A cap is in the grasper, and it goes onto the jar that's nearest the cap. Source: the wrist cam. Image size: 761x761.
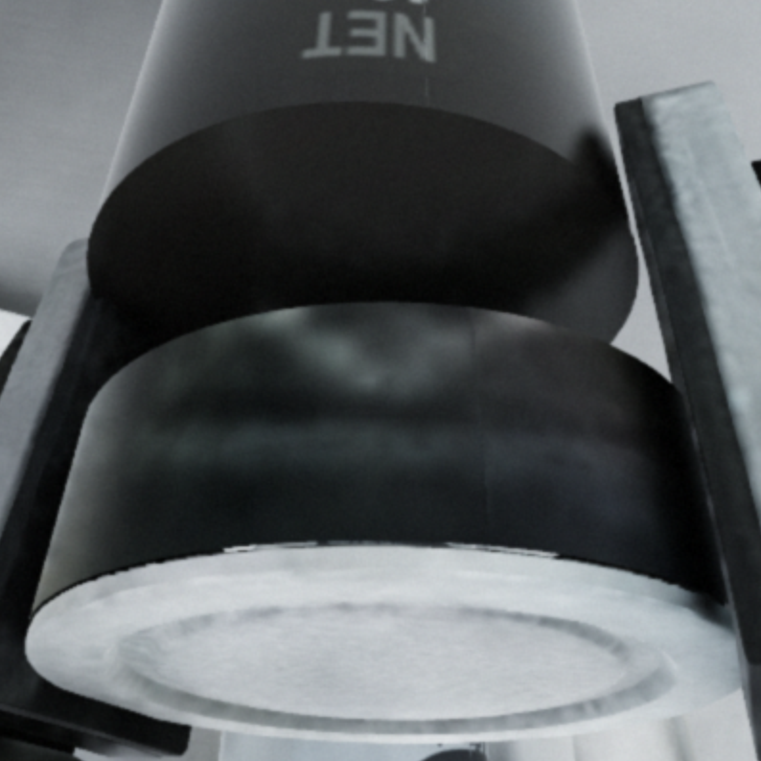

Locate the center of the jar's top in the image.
[362, 308]
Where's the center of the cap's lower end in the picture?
[389, 477]
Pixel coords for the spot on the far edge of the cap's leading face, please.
[384, 574]
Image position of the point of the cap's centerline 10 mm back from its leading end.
[388, 633]
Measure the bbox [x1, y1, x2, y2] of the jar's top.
[84, 102, 638, 430]
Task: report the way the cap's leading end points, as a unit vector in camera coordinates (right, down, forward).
[0.02, -0.78, 0.63]
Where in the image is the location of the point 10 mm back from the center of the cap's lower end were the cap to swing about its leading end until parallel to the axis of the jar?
[388, 634]
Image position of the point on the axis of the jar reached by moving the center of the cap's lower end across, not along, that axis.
[357, 461]
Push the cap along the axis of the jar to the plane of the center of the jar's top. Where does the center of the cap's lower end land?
[390, 327]
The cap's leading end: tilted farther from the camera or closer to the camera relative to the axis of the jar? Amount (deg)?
Farther, 1°
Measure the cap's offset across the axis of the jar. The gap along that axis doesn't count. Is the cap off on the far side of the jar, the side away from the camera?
Yes
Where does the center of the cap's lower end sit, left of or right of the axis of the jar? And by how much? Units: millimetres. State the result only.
Right, 2.1 mm
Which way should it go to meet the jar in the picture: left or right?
Left
